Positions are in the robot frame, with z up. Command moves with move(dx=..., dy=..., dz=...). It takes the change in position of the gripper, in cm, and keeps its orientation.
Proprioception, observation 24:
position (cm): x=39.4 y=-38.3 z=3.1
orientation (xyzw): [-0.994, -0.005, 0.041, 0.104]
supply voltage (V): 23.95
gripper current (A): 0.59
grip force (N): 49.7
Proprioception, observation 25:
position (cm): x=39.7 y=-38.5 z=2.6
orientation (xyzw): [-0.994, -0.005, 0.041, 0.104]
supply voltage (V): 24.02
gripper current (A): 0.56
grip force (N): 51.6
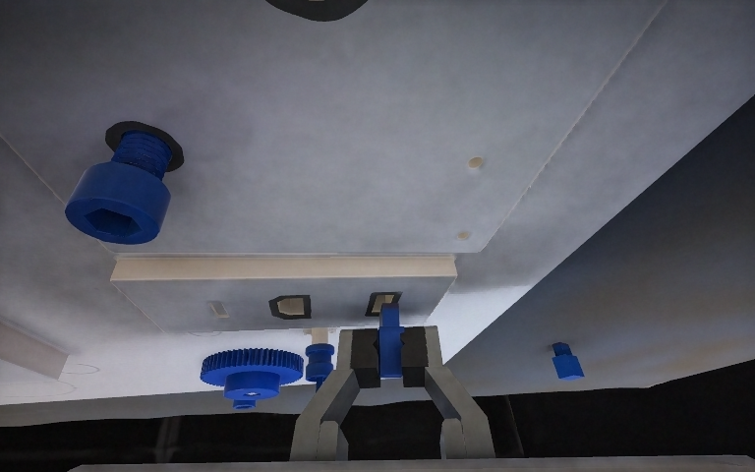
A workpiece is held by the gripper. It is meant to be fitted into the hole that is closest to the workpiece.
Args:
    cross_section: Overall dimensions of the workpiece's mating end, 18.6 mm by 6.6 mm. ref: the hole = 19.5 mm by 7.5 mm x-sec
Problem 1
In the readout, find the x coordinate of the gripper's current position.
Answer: 39.7
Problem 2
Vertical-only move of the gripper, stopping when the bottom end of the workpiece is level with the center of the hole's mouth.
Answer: move(dx=0.0, dy=0.0, dz=-0.2)
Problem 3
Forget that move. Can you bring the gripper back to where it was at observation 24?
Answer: move(dx=-0.3, dy=0.2, dz=0.5)
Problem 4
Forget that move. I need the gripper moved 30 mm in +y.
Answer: move(dx=0.0, dy=3.0, dz=0.0)
